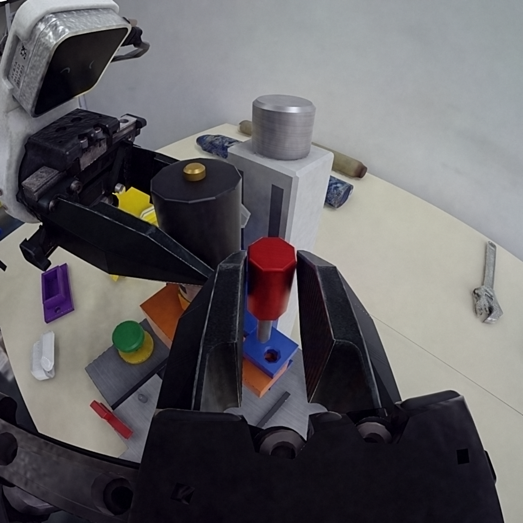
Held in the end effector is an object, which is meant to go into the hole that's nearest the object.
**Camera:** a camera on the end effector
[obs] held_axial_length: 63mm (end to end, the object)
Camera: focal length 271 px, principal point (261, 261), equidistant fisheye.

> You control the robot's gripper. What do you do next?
Shift the object 0.53 cm right and 0.25 cm closer to the camera. Then slide it straight in.
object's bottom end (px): (262, 341)
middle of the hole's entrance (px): (271, 354)
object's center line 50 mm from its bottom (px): (269, 278)
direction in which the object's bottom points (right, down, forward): [-0.04, 0.67, 0.74]
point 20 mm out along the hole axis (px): (274, 337)
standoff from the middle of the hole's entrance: 0.99 cm
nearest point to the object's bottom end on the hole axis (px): (272, 346)
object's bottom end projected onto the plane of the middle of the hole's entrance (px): (261, 349)
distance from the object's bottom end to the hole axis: 0.58 cm
